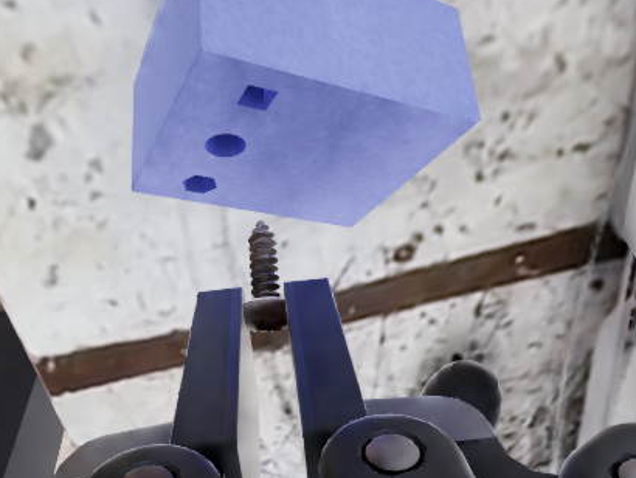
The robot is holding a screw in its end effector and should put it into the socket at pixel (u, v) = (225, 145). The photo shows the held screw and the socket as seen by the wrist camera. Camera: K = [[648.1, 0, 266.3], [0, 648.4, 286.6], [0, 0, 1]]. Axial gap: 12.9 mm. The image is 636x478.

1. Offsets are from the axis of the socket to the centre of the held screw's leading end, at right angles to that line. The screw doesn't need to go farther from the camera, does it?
No, it doesn't.
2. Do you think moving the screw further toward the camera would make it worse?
No
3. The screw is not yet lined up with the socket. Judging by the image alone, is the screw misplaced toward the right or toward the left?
Toward the right
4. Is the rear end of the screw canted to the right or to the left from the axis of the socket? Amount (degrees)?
right, 0.3°
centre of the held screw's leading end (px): x=260, y=222
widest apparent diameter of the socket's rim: 41 px
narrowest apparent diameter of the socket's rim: 23 px
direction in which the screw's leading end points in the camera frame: [-0.06, -0.92, 0.38]
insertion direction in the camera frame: [-0.06, -0.93, 0.37]
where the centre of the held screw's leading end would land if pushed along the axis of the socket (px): x=256, y=150
